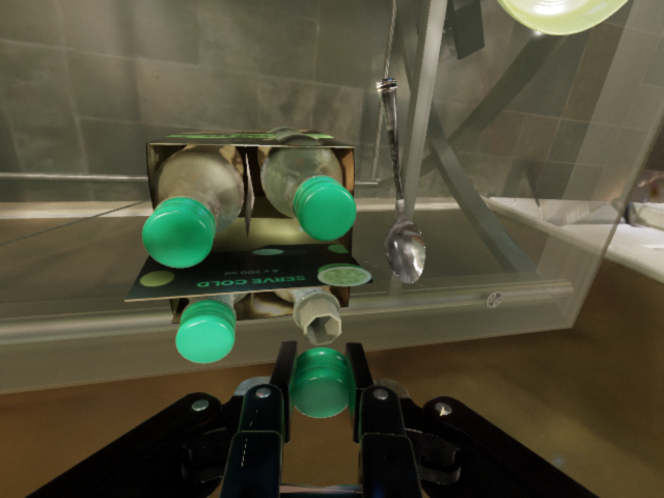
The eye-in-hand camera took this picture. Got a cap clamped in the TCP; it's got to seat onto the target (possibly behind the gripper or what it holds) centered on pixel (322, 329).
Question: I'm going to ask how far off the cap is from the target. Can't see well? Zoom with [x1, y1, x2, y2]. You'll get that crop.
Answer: [240, 280, 390, 430]
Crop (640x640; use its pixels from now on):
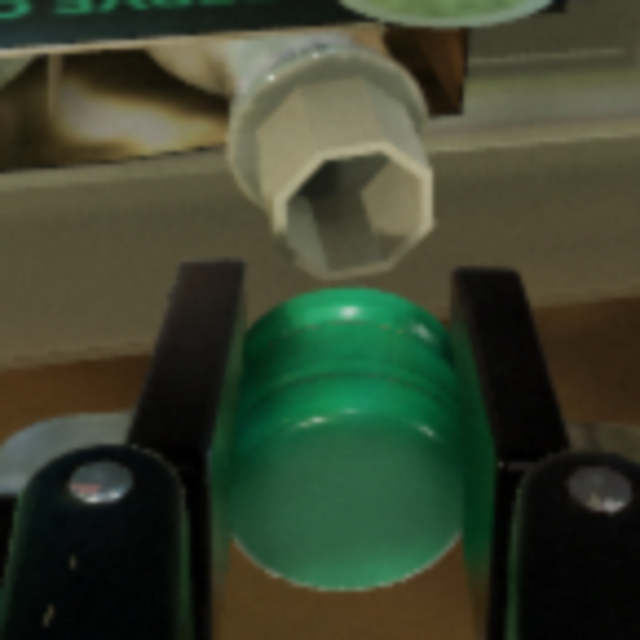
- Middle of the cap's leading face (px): (345,375)
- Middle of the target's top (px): (354,213)
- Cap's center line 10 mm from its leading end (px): (345,450)
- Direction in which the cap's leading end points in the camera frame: [-0.03, -0.42, 0.91]
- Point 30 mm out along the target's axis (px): (419,405)
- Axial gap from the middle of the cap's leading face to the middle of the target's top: 1.7 cm
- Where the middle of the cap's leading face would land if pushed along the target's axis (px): (316,269)
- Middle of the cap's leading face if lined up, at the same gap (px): (388,314)
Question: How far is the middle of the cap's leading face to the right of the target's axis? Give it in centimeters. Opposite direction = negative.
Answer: -0.6
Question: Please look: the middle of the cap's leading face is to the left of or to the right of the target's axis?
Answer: Left
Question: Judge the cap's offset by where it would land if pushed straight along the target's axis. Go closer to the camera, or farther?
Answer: Closer.
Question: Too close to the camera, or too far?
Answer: Too far.
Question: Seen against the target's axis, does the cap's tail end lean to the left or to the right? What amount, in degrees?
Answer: 12 degrees left
